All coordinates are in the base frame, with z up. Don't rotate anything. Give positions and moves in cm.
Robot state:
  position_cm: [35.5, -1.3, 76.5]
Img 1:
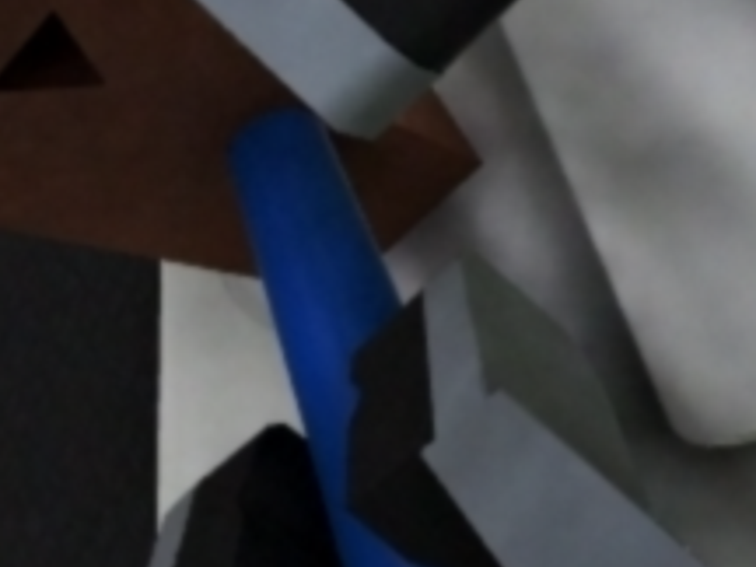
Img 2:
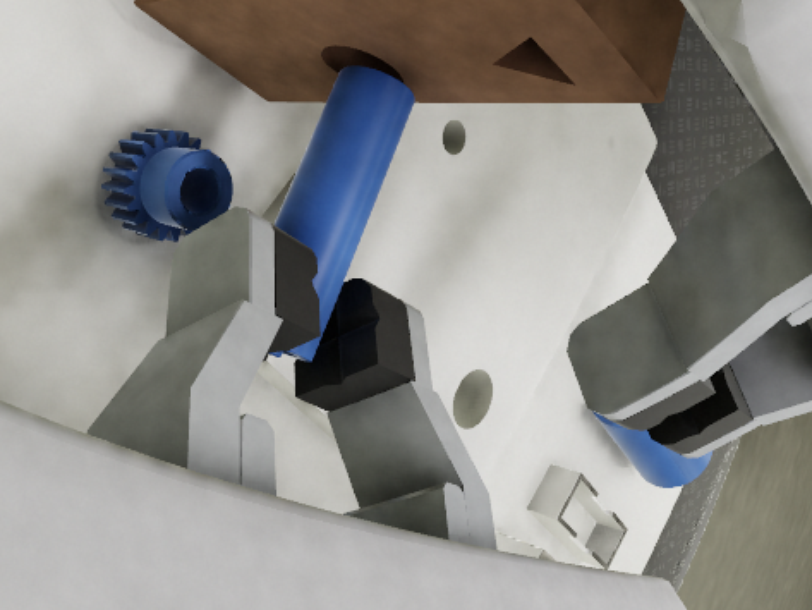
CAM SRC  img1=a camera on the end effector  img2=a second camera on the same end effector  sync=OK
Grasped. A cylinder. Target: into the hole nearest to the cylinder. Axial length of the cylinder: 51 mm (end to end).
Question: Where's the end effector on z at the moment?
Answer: 76.5
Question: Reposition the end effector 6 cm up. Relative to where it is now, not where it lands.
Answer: [0.0, 0.0, 6.0]
